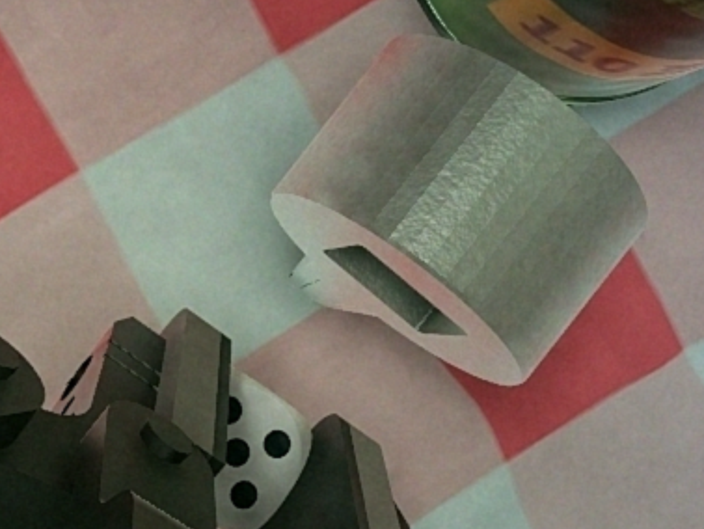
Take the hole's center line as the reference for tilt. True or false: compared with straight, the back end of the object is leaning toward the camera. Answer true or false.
true
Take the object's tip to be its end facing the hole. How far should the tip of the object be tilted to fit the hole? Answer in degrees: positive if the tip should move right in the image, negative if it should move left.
+4.7°
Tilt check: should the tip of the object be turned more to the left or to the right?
right
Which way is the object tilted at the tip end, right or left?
Left
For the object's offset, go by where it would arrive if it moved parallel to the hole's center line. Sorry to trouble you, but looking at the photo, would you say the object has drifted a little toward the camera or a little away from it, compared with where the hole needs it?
toward
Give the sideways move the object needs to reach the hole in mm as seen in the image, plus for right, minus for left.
+6.1 mm
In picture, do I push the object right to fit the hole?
Yes
